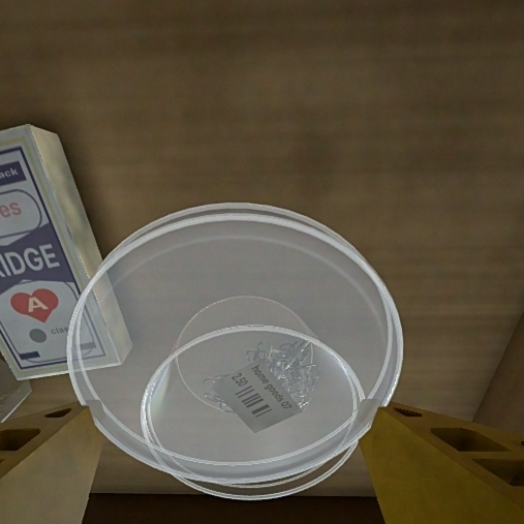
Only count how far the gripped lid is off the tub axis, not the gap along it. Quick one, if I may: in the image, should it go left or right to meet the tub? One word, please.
right
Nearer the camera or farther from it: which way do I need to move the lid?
Farther from it.
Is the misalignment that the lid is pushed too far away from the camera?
No
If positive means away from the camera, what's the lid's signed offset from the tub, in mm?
-34 mm
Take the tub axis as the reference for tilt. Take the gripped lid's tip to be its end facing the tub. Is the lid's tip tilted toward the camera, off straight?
Yes.
